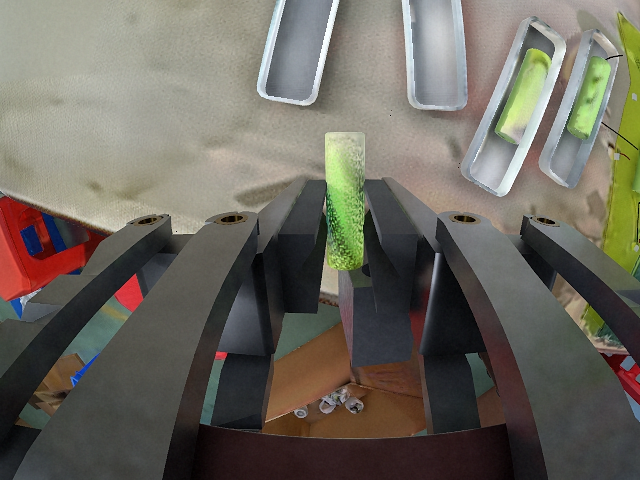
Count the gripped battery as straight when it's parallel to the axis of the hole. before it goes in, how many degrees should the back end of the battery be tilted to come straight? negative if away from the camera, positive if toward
+3°
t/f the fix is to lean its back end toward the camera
true
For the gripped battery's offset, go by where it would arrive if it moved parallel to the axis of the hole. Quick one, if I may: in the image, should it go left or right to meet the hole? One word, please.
right
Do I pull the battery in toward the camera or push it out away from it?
Push it out away from the camera, 4 mm.
